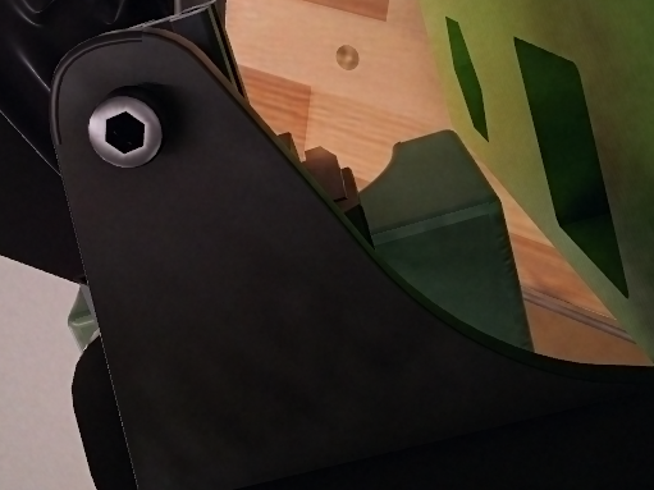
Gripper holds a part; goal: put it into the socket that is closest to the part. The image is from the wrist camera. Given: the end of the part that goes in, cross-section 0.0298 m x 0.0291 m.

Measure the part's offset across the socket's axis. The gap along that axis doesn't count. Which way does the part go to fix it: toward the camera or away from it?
Away from the camera, 1.4 mm.
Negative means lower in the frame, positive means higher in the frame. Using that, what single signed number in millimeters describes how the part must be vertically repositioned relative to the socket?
+9.8 mm
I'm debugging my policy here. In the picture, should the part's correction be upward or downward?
Upward
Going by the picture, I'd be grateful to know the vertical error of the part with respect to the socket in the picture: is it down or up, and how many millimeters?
Down, 9.8 mm
